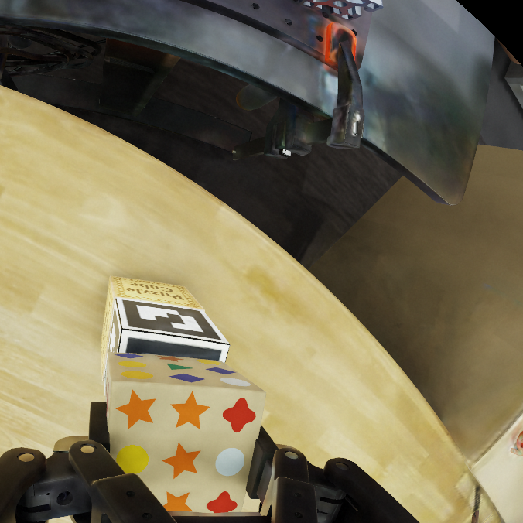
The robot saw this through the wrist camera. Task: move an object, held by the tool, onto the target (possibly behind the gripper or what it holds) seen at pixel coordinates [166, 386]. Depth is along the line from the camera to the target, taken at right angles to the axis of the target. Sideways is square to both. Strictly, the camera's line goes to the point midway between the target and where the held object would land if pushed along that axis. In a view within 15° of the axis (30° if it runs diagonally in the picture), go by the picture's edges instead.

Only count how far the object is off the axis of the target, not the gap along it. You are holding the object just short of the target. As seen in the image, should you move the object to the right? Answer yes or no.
Yes
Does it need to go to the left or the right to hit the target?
right
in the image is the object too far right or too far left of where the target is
too far left
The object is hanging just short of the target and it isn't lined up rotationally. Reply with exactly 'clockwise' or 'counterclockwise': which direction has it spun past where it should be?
counterclockwise
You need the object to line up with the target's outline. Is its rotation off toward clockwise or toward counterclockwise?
It's off toward counterclockwise.
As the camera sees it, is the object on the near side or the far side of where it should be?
the far side
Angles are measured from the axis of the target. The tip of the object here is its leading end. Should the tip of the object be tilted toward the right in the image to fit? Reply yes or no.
yes
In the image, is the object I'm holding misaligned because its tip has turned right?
No
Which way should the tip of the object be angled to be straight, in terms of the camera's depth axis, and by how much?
Toward the camera, 14°
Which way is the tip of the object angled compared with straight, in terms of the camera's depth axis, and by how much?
Away from the camera, 14°
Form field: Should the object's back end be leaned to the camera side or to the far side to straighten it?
The back end should be leaned 14° to the far side.
